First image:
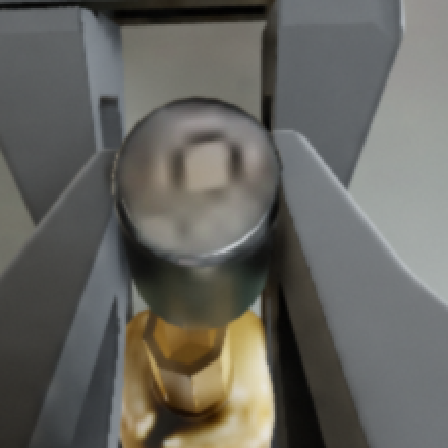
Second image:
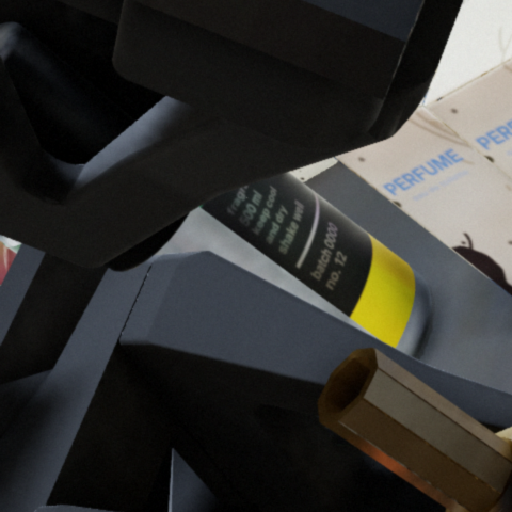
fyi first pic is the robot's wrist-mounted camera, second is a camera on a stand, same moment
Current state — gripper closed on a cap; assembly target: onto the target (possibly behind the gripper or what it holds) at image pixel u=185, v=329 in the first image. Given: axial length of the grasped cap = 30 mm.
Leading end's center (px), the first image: [200, 258]
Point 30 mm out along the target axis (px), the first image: [176, 262]
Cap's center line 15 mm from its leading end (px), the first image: [199, 220]
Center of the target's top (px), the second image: [346, 384]
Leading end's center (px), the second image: [157, 223]
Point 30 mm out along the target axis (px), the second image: [167, 257]
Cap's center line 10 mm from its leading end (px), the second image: [95, 173]
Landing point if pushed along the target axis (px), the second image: [355, 365]
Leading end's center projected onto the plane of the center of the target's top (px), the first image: [206, 333]
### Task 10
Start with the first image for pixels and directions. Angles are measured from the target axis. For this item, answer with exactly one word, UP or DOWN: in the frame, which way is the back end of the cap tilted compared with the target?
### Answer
DOWN
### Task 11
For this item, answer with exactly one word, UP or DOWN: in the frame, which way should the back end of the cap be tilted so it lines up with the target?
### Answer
UP
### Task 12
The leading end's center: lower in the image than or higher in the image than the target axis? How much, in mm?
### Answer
Lower, 0.5 mm
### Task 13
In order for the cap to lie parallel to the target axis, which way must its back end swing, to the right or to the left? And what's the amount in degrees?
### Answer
Left, 1.1°
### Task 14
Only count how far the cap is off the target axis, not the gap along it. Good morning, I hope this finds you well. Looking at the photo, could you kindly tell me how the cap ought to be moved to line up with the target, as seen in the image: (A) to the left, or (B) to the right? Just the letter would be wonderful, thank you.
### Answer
A
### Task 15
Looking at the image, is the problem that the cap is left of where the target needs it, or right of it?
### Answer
It's right of it.
